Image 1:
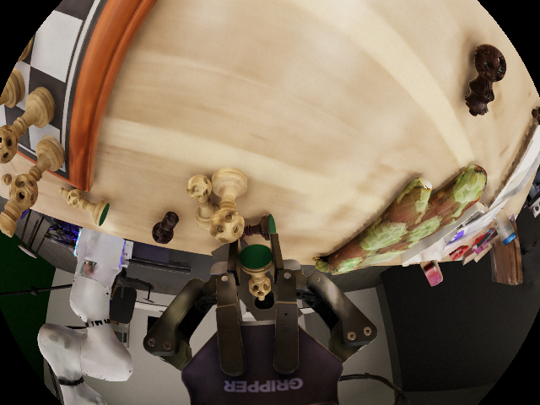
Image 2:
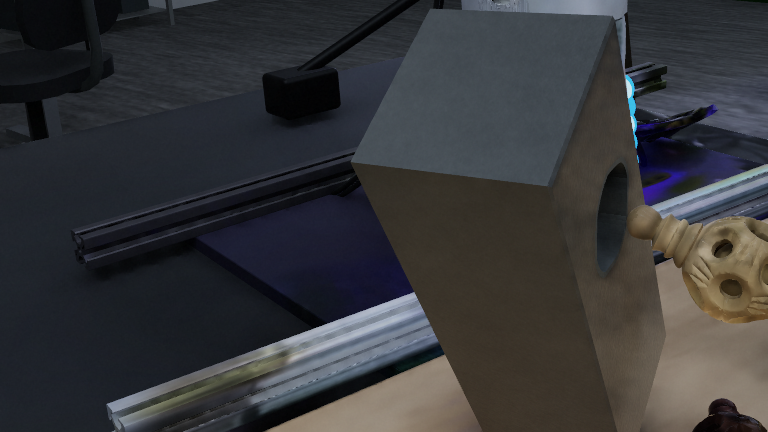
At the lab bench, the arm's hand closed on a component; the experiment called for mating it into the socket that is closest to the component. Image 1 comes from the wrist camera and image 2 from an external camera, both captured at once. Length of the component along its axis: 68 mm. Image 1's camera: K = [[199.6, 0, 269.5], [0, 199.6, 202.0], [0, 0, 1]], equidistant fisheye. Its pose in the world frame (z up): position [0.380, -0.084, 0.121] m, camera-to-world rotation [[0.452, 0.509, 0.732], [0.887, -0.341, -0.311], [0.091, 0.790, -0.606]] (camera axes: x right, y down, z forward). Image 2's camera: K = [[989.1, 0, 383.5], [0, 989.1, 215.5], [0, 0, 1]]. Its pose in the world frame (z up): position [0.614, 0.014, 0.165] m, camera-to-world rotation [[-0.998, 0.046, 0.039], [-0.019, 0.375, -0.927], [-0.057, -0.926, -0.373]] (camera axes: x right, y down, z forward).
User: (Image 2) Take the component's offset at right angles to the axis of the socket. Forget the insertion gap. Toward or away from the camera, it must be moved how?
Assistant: Toward the camera

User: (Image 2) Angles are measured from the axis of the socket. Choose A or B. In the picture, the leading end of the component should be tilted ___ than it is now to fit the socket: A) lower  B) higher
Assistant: A

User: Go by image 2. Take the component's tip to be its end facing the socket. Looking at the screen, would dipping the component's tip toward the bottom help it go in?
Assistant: Yes

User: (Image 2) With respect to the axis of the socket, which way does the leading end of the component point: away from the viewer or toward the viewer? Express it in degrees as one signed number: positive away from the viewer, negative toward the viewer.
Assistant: -9.5

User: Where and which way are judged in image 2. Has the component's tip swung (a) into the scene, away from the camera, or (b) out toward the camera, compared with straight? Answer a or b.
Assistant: b
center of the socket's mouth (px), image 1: [263, 299]
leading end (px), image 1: [261, 298]
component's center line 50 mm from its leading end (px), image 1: [257, 269]
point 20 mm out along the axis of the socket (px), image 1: [263, 295]
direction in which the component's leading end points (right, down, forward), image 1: [0.05, 0.85, 0.52]
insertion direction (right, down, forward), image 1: [0.00, 0.61, 0.79]
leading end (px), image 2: [628, 215]
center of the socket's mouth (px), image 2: [612, 217]
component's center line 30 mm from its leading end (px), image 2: [760, 280]
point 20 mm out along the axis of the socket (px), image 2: [707, 229]
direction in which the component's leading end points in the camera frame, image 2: [-0.85, -0.45, 0.28]
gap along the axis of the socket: 3 mm
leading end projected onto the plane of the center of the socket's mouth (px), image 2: [616, 213]
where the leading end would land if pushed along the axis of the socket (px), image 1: [261, 299]

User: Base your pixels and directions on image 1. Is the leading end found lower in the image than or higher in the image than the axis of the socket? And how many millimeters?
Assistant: 0 mm
